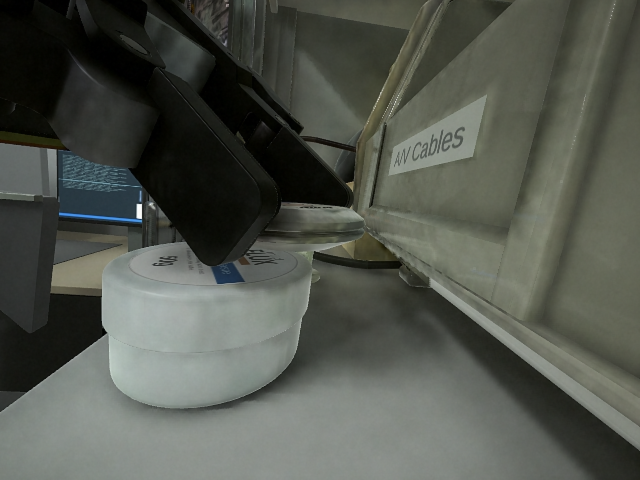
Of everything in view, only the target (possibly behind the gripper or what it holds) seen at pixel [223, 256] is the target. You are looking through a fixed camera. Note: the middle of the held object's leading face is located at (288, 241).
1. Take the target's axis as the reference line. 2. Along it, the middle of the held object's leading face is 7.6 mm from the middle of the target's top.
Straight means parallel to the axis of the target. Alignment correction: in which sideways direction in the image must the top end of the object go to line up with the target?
Right
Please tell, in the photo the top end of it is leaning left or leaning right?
left
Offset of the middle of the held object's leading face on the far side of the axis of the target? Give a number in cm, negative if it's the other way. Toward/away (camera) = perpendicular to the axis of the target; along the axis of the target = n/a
-0.92
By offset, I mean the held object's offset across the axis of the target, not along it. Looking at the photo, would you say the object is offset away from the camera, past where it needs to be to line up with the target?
No
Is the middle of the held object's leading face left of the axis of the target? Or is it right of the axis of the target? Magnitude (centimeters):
1.85 cm right
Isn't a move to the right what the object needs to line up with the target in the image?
No
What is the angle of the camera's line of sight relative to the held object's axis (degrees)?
80
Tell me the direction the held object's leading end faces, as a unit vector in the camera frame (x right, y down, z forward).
[-0.06, 0.98, 0.17]
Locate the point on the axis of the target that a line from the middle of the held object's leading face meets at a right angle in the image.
(224, 232)
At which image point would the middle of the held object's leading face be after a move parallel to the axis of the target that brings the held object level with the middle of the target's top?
(286, 267)
